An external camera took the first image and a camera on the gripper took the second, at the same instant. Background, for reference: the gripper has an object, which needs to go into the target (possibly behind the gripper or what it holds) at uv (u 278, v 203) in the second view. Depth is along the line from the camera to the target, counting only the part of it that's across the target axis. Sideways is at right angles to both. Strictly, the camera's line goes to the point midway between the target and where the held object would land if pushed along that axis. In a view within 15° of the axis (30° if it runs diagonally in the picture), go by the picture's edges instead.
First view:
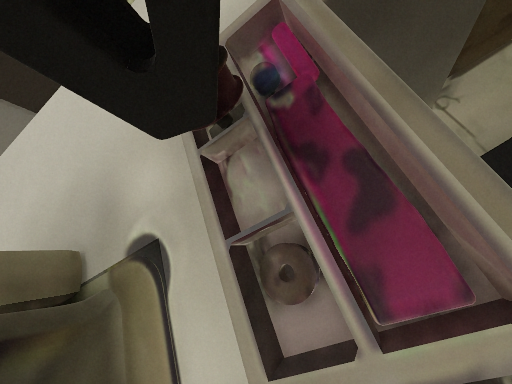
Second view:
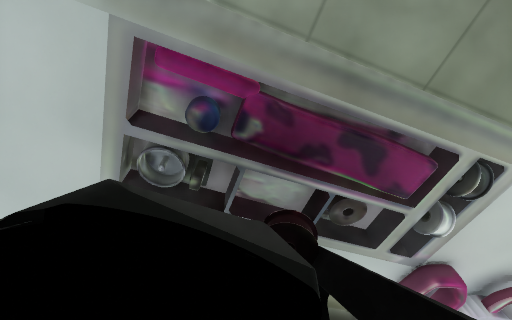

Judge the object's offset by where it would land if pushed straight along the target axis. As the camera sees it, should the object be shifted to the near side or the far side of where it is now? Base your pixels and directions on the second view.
the far side

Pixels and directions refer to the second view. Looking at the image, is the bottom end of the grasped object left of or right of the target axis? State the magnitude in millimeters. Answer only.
right, 2.0 mm

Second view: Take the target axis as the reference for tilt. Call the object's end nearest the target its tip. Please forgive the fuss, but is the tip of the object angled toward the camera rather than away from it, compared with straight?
No

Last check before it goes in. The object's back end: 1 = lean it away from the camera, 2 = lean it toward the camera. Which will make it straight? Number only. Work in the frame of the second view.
1

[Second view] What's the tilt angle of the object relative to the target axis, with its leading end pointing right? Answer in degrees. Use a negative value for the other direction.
9

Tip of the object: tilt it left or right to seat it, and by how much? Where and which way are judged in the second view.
Left by 9°
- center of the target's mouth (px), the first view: (237, 175)
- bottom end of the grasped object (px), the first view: (209, 102)
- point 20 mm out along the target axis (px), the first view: (205, 156)
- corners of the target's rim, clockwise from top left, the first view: (198, 152), (248, 116), (291, 206), (225, 240)
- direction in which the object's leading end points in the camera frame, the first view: [0.41, 0.50, 0.76]
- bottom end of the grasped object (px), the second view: (288, 234)
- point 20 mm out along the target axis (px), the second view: (283, 235)
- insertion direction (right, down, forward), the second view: [-0.03, -0.54, 0.84]
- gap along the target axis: 30.7 mm
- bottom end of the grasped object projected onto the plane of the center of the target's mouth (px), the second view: (279, 181)
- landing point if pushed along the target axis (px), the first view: (258, 149)
